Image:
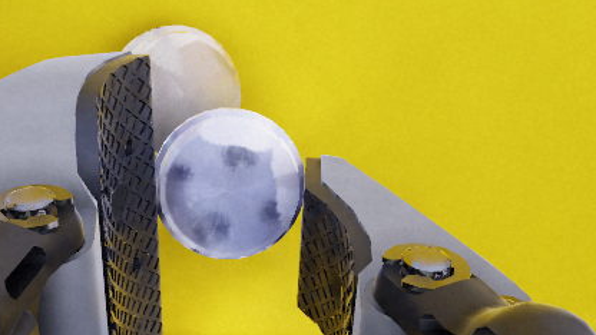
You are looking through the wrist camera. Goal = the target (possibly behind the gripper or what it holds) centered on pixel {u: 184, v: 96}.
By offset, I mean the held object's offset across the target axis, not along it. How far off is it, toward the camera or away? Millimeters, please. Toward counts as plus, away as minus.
-6.1 mm

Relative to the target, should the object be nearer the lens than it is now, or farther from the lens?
Nearer

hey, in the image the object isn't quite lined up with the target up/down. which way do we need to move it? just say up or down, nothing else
up

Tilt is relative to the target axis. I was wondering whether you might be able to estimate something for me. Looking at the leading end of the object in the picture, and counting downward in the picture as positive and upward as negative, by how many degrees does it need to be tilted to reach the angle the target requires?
+10.1°

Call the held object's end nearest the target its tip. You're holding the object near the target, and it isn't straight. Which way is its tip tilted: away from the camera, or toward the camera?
away

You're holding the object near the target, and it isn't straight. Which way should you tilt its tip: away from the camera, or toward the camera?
toward
